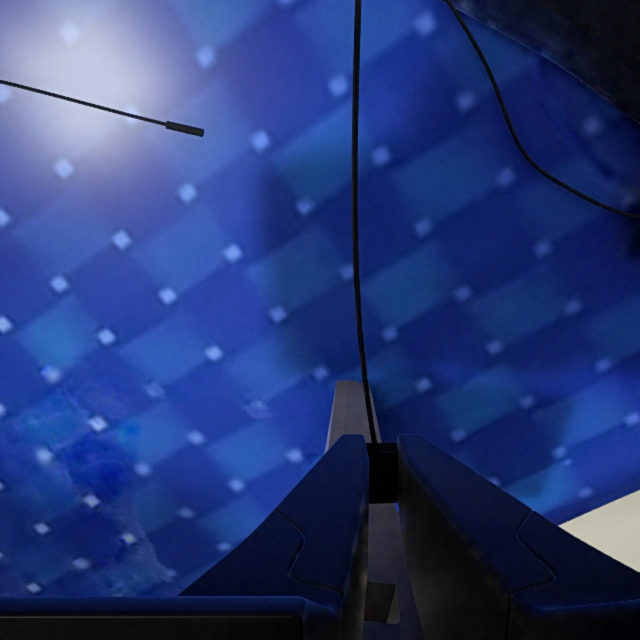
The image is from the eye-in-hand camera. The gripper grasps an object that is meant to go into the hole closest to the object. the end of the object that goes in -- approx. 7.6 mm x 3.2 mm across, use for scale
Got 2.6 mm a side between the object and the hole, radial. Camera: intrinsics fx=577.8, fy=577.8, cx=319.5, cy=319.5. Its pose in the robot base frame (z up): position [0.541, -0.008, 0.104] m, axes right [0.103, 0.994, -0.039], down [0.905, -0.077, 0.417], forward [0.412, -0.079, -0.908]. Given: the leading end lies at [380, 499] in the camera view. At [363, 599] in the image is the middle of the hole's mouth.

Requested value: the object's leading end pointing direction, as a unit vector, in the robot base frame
[0.99, -0.08, 0.09]
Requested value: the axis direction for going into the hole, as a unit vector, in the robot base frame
[0.97, -0.23, 0.00]
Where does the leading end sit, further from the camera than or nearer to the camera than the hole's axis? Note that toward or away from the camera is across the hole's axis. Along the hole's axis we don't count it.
further
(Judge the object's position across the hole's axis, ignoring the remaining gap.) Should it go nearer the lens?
Yes
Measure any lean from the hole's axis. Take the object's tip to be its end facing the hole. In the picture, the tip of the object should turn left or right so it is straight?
left
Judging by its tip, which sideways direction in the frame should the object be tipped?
Left
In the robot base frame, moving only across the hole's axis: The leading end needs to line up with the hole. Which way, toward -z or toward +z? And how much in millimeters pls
+z, 8.7 mm
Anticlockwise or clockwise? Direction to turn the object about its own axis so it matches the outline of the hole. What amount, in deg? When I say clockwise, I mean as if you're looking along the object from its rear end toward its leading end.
clockwise, 2 degrees
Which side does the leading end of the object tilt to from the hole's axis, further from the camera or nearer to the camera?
nearer
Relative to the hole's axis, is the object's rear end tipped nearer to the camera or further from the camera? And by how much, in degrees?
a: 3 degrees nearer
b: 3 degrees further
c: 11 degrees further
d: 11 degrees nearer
b
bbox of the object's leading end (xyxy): [360, 493, 400, 505]
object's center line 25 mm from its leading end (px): [382, 375]
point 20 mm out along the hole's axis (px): [383, 517]
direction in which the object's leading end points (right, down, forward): [0.02, 0.94, 0.33]
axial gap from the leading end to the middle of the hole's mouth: 16.0 mm
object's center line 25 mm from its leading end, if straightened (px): [406, 383]
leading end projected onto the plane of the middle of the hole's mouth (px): [365, 562]
